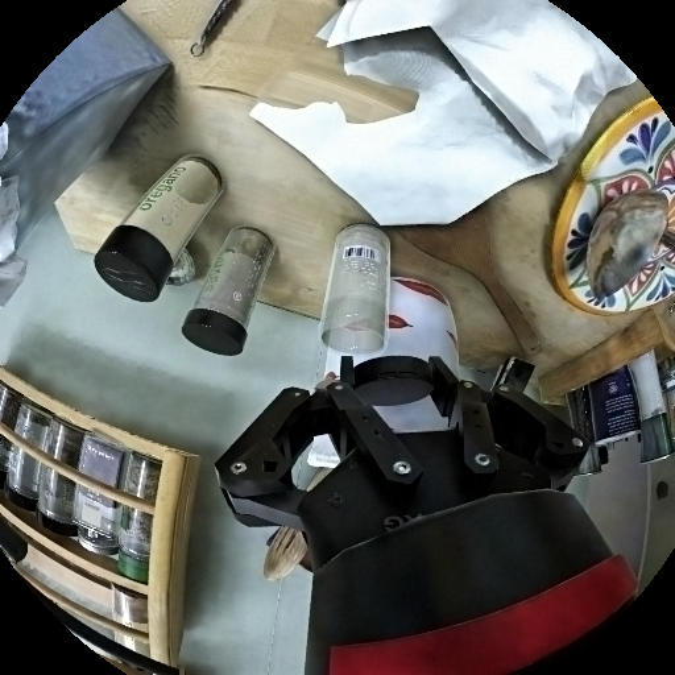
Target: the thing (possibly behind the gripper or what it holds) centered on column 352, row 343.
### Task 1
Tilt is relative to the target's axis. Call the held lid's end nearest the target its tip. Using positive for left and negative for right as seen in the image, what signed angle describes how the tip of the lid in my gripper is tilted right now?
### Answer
6.7°

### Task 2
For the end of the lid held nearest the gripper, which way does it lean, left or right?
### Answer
right

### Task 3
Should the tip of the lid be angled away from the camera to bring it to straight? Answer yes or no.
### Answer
no

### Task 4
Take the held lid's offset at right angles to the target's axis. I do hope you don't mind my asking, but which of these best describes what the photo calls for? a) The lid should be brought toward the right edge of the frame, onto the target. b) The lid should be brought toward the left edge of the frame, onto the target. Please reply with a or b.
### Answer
b
